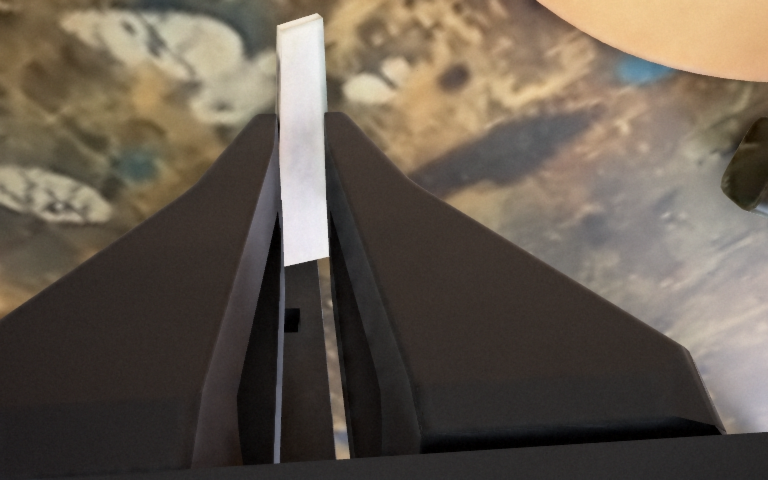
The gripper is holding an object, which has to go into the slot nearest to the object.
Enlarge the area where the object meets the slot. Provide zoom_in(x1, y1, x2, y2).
zoom_in(120, 60, 500, 440)
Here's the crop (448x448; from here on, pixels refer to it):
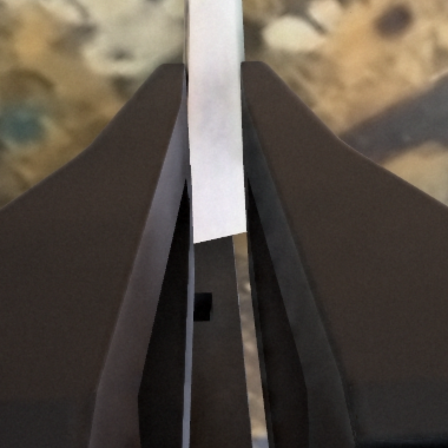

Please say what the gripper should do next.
Tilt the object's tail end 5° right and 13° towards the camera, pivoting on its leading end. Roll it 15° clockwise, as seen from its tail end. Move the object 6 mm left. Then guide it straight in.

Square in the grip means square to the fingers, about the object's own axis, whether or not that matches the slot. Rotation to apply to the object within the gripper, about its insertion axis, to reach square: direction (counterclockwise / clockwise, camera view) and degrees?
clockwise, 17°

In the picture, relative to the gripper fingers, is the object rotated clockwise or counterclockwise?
It's rotated counterclockwise.
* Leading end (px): [217, 234]
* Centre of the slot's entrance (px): [169, 307]
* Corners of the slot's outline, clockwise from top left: [125, 293], [211, 292], [213, 321], [124, 322]
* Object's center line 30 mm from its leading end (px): [212, 14]
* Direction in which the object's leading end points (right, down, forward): [-0.03, 0.87, 0.50]
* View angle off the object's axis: 59°
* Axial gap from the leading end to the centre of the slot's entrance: 15 mm
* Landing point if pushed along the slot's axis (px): [210, 310]
